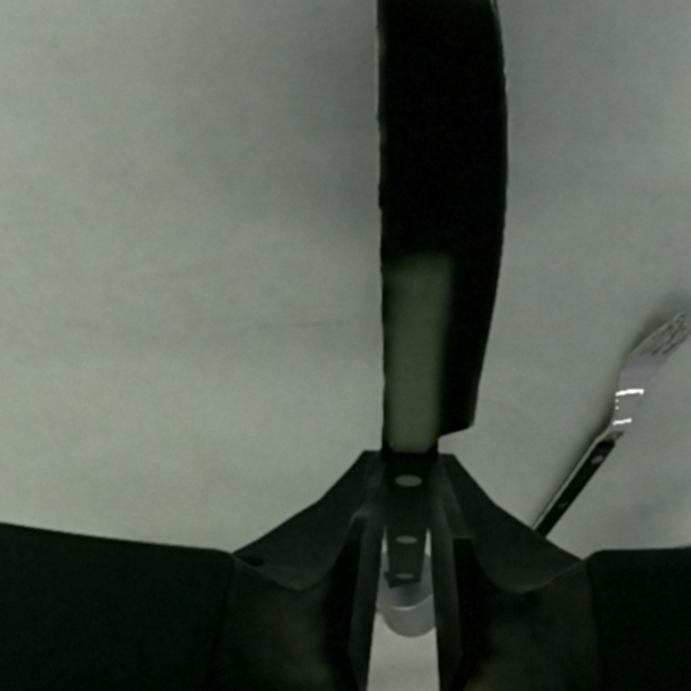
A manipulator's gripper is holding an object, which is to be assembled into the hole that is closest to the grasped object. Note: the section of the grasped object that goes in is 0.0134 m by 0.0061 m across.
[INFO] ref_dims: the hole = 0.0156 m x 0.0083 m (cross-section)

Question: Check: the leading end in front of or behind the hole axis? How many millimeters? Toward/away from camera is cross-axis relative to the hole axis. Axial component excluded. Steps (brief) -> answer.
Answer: Leading end at [404, 577], hole at [403, 576]
Gap along the axis ≈ 2.2 mm
Pushed straight in, it lands at [405, 579]
Its miss has a component of 3.6 px toward the viewer
Scale that way ≈ 2.23 px/mm
Offset = 3.6 / 2.23 = 1.6 mm
So: 1.6 mm in front
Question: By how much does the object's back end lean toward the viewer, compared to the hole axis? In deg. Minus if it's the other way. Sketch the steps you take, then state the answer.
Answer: If it were straight, the object would be seen about 22° from end-on
It's seen about 15° from end-on
Its back end leans 22 - 15 = 7° toward the viewer, so its leading end points away from the viewer
So: +7
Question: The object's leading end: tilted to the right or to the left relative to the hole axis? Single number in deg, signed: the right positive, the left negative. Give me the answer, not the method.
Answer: -4
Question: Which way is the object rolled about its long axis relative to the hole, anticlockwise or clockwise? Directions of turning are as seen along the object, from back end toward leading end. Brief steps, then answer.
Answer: Across its leading end, its midline runs from [394, 577] to [415, 577]
Matched to the hole, that would run from [394, 579] to [415, 575]
So it's rolled about 14° clockwise
So: Clockwise
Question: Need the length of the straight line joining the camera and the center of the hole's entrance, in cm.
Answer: 24.8 cm
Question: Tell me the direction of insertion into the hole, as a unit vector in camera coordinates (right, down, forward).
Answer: [0.08, 0.65, 0.75]
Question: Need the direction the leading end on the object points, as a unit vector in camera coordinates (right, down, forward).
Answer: [-0.02, 0.56, 0.83]
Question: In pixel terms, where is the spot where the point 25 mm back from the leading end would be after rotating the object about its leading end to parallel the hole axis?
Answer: [399, 553]
